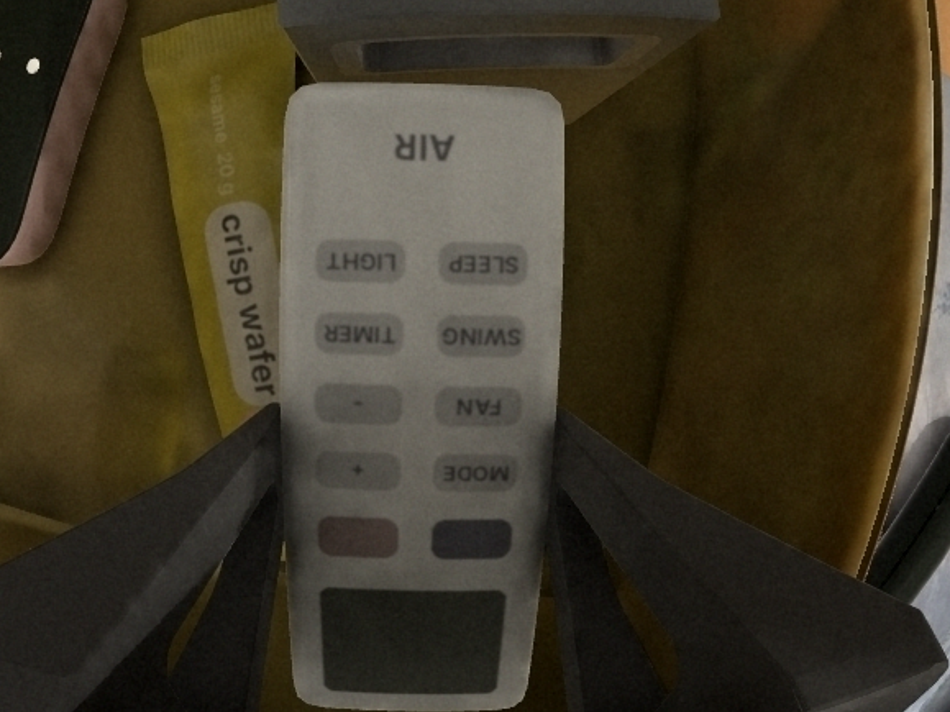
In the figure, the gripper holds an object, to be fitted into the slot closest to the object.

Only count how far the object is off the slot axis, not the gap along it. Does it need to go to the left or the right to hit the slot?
right
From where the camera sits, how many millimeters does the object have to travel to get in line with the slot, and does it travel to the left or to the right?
13 mm, to the right
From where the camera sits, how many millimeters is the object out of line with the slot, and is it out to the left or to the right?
13 mm, to the left
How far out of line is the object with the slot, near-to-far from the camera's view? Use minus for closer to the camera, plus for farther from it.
-4 mm
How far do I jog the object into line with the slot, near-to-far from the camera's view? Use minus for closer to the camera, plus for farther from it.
+4 mm
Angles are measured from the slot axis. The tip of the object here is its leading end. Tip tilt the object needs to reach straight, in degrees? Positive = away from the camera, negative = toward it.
-2°
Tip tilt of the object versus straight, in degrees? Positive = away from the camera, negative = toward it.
+2°
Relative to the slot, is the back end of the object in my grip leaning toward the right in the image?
No
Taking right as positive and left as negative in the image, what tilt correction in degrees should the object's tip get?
-4°
